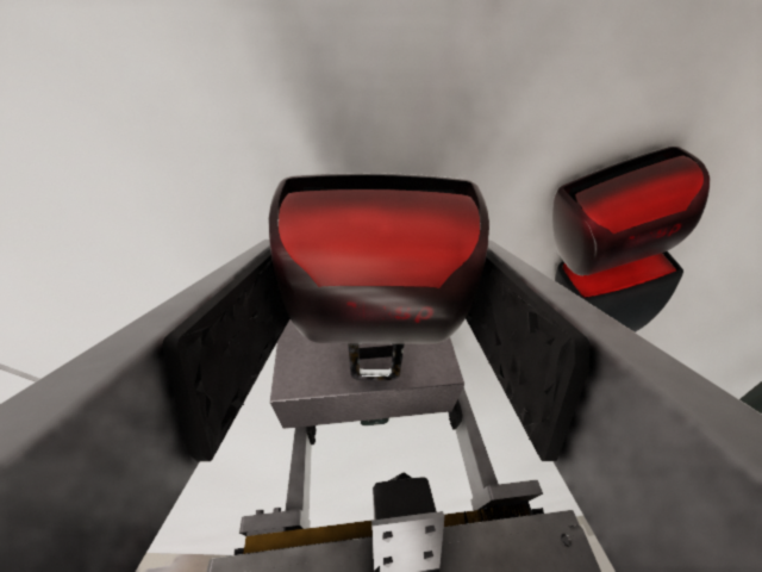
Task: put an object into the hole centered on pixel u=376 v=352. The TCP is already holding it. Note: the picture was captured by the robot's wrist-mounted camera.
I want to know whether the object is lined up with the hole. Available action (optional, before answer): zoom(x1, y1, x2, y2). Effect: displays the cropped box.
zoom(270, 220, 490, 440)
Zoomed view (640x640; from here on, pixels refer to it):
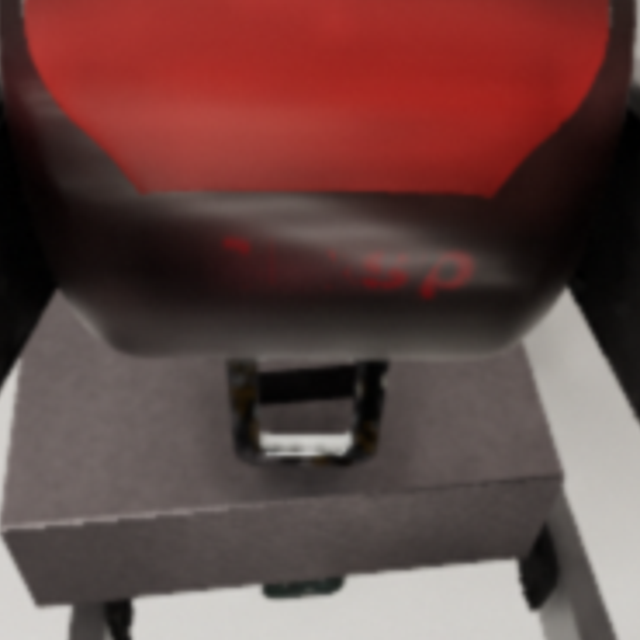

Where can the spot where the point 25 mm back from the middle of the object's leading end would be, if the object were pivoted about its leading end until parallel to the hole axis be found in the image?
x=309, y=364

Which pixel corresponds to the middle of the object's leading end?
x=305, y=459

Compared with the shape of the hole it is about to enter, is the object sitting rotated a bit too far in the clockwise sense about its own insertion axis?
Yes

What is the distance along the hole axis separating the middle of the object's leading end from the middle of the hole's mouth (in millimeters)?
3

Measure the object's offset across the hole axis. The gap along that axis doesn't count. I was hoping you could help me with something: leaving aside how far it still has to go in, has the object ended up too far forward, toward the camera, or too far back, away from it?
forward

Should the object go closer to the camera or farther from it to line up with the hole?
Farther

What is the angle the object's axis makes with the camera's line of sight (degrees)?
27

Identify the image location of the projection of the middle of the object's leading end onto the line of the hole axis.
x=309, y=373

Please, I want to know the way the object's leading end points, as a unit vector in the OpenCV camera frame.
[-0.03, 0.68, 0.73]

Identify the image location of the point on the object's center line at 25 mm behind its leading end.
x=307, y=365

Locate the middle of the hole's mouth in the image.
x=309, y=384

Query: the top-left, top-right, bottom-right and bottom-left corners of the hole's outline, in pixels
x=234, y=374, x=378, y=362, x=384, y=395, x=236, y=407

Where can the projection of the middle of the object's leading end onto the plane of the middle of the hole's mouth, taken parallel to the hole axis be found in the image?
x=304, y=469
